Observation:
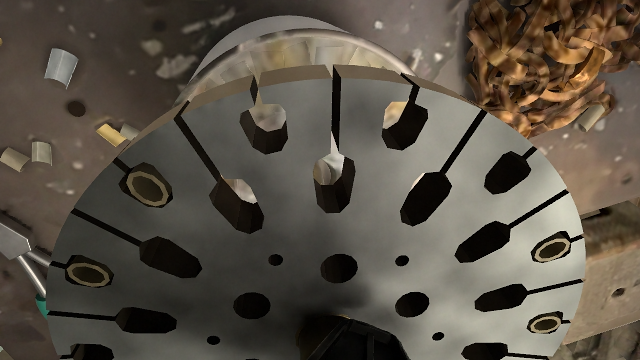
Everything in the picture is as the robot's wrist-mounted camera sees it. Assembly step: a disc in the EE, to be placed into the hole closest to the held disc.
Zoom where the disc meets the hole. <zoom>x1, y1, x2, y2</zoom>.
<zoom>230, 110, 380, 260</zoom>
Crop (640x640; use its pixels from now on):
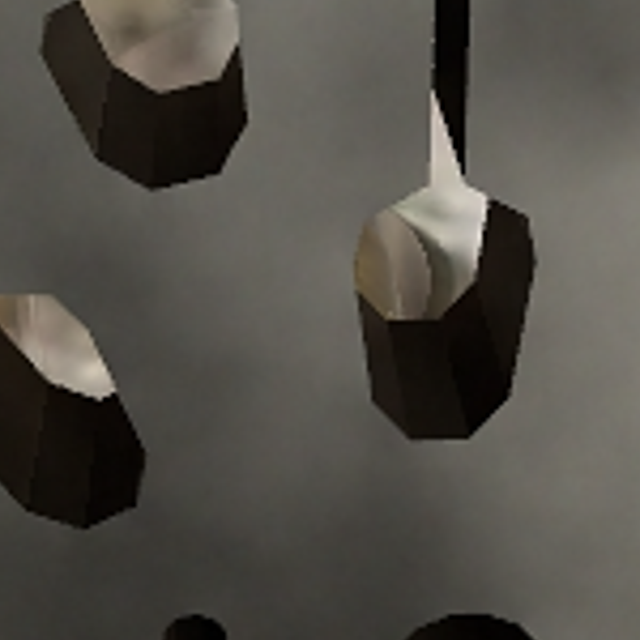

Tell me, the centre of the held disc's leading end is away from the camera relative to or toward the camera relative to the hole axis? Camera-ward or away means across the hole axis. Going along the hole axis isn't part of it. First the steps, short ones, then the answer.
Leading end at (329, 270), hole at (336, 302)
Gap along the axis ≈ 3.3 mm
Pushed straight in, it lands at (325, 257)
Its miss has a component of 46.4 px toward the camera
Scale that way ≈ 8.29 px/mm
Offset = 46.4 / 8.29 = 5.6 mm
So: Toward
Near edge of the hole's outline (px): (304, 200)
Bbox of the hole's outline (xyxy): [219, 194, 449, 403]
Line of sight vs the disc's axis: 27°
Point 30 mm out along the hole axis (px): (380, 445)
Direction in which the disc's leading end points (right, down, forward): [-0.09, -0.46, 0.88]
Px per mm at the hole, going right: 9.2
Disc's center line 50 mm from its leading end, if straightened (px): (414, 540)
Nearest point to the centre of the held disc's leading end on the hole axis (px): (340, 315)
